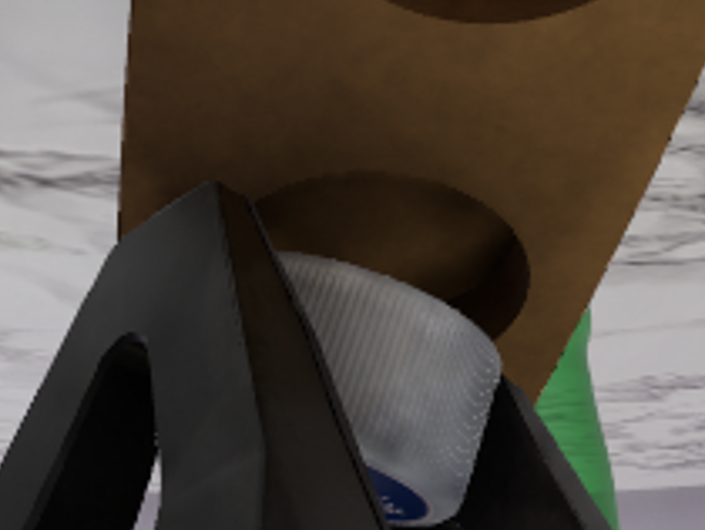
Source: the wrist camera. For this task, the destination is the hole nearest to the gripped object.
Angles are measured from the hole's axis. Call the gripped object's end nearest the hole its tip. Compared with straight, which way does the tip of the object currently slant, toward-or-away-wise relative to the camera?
Toward the camera
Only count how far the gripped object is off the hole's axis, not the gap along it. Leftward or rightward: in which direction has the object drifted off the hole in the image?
Leftward
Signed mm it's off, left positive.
2.0 mm
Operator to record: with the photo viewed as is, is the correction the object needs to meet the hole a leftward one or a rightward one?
Rightward
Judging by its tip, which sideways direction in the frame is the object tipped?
Right
